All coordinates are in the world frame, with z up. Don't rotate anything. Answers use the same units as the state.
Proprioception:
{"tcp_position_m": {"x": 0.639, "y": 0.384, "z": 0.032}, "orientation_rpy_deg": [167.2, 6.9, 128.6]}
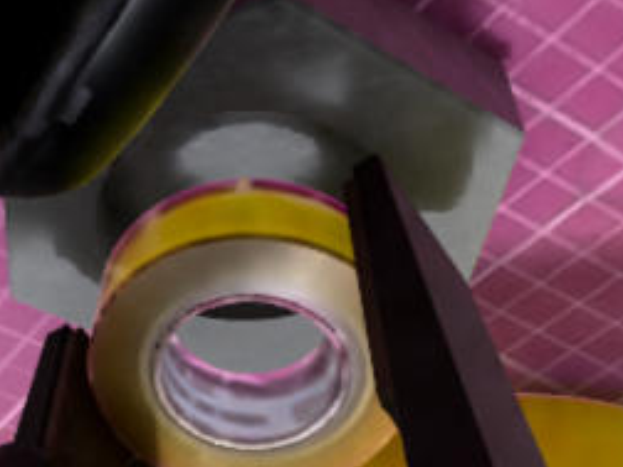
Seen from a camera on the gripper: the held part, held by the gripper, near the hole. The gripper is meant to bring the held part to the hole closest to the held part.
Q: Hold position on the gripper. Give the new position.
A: {"x": 0.639, "y": 0.384, "z": 0.032}
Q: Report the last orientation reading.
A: [167.2, 6.9, 128.6]
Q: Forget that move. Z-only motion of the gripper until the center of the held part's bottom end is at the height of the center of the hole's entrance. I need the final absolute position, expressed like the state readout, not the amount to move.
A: {"x": 0.639, "y": 0.384, "z": 0.018}
